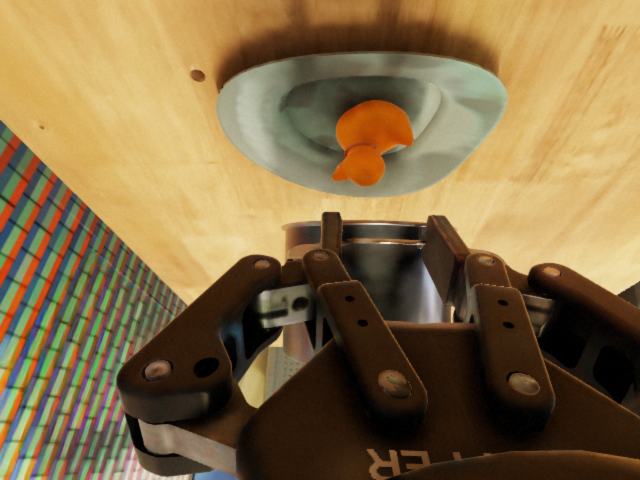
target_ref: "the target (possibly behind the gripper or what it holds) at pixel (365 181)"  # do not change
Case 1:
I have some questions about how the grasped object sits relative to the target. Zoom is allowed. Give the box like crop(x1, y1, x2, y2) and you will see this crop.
crop(250, 100, 500, 350)
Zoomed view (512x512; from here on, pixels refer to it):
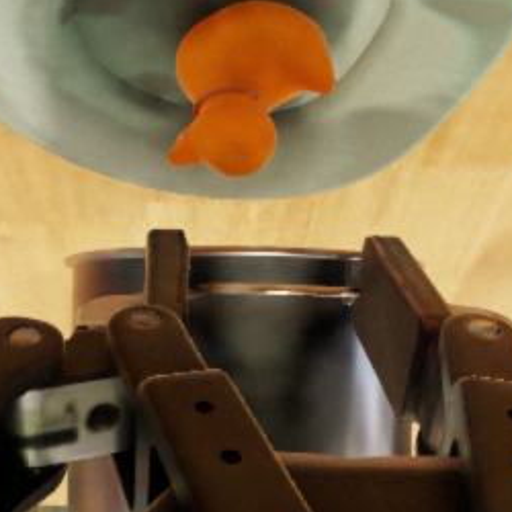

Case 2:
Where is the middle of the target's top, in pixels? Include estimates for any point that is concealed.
(237, 166)

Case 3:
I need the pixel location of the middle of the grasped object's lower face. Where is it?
(239, 262)

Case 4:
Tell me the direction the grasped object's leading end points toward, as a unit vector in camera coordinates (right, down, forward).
[0.02, -1.00, 0.05]

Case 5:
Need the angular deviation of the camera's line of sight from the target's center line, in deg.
52.6 degrees

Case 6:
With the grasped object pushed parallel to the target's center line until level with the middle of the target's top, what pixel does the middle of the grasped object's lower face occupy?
(237, 167)

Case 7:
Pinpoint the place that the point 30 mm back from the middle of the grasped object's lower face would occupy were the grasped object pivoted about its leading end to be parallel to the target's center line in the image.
(241, 363)

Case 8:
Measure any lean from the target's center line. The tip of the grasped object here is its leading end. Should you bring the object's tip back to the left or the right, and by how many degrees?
The left, 2.1°

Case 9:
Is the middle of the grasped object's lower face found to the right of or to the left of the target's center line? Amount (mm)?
right, 0.1 mm

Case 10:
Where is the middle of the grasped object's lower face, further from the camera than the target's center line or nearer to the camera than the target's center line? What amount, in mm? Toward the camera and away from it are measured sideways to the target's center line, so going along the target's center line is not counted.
further, 0.4 mm

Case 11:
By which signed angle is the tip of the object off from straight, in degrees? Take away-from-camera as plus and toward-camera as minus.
-25.8°

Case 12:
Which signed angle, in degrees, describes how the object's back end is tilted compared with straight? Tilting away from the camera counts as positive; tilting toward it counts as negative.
+25.8°
